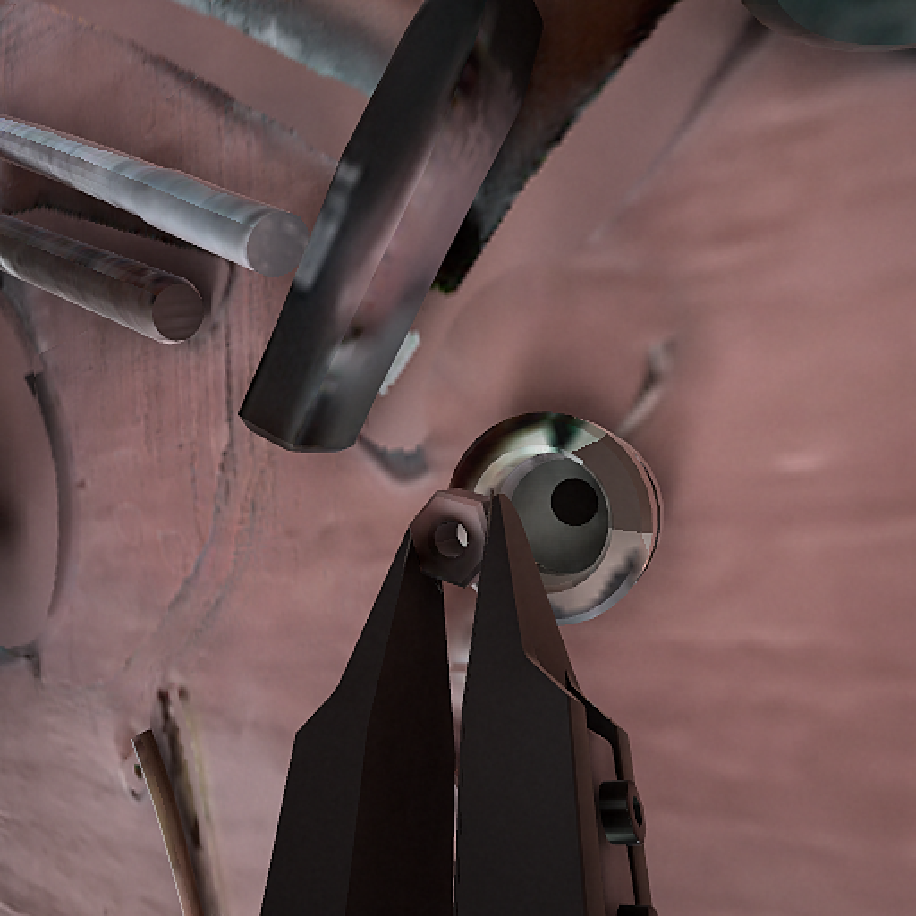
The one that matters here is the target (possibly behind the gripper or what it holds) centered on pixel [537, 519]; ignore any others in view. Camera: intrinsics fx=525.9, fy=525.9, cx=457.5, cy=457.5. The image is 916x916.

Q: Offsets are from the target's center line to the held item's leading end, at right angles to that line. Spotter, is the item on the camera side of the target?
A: No
